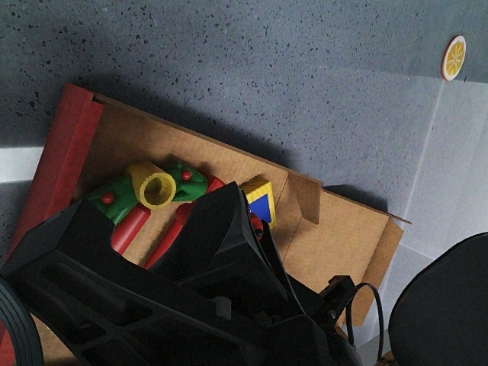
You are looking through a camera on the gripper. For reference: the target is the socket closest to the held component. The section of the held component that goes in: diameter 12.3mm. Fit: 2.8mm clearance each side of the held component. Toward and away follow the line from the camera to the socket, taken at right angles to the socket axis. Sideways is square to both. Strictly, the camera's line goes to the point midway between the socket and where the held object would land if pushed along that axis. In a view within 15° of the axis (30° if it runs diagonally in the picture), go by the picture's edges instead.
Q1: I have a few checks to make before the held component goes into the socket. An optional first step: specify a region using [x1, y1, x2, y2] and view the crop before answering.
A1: [110, 150, 210, 250]
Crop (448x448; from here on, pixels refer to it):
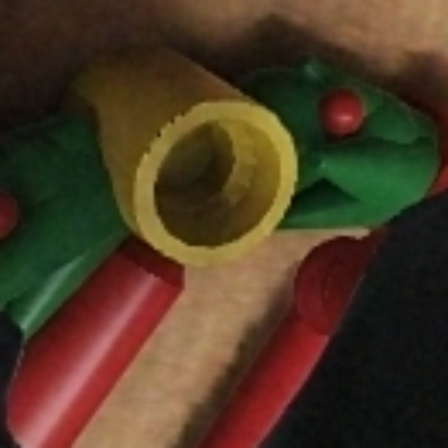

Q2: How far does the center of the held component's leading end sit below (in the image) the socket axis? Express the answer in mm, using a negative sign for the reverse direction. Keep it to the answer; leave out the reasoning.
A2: 1.7

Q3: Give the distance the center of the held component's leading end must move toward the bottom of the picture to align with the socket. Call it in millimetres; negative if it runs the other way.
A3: -1.7
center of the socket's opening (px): (219, 183)
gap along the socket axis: 32.2 mm

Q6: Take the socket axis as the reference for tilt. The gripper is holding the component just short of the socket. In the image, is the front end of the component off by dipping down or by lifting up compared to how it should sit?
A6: down

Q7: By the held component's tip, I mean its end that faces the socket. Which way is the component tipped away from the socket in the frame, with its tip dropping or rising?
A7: dropping
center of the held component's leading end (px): (332, 284)
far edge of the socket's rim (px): (264, 217)
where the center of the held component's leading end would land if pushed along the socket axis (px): (212, 194)
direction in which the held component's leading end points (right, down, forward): [-0.70, -0.09, 0.71]
